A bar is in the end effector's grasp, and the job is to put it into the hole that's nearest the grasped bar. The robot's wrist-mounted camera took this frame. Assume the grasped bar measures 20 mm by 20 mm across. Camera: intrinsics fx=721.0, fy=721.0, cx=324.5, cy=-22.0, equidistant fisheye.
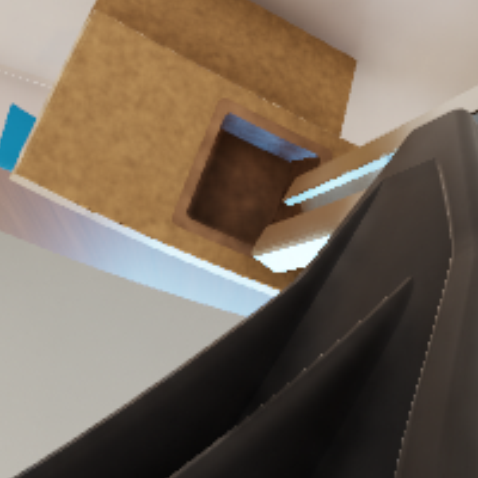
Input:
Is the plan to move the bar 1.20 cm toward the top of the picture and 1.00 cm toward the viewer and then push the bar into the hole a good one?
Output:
Not yet. Swing the bar's tail end 7° toward the bottom of the picture, pivoting on its leading end. Roll it 13° anticlockwise, as seen from its tail end. Then make that move, and guide it straight in.
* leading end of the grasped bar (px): x=313, y=241
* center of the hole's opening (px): x=256, y=186
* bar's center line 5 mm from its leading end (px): x=324, y=237
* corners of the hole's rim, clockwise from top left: x=226, y=110, x=322, y=157, x=286, y=259, x=184, y=216
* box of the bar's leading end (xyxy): [249, 174, 371, 307]
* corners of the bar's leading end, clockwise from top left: x=297, y=174, x=371, y=228, x=329, y=307, x=249, y=253
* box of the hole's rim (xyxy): [184, 110, 322, 259]
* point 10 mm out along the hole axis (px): x=276, y=183
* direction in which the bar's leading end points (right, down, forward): [-0.45, 0.43, 0.78]
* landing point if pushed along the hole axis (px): x=305, y=240
